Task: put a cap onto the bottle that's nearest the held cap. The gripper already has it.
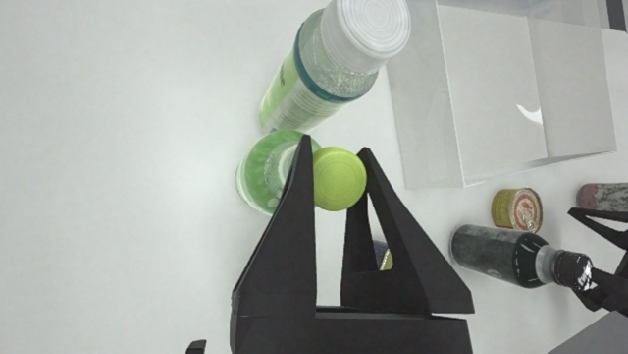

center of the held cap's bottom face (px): (330, 176)
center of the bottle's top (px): (310, 168)
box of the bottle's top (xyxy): [287, 143, 332, 192]
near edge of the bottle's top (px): (287, 172)
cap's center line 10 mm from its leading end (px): (336, 180)
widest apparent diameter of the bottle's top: 49 px
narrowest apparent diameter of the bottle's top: 45 px
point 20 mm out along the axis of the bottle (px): (325, 164)
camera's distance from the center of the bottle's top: 13.3 cm
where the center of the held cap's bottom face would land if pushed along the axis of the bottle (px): (322, 177)
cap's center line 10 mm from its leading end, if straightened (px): (339, 175)
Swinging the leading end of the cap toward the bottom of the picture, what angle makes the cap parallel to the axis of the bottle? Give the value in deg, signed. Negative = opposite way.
13
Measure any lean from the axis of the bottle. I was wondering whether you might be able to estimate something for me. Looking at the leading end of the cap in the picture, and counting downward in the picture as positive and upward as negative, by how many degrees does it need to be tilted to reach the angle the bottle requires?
+13°
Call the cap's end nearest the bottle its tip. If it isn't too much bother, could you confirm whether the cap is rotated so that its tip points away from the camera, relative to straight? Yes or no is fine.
Yes
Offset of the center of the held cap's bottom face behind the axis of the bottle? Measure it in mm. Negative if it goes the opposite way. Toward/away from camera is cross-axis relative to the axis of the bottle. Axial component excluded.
5.8
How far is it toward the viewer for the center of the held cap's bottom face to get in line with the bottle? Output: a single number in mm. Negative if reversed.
5.8
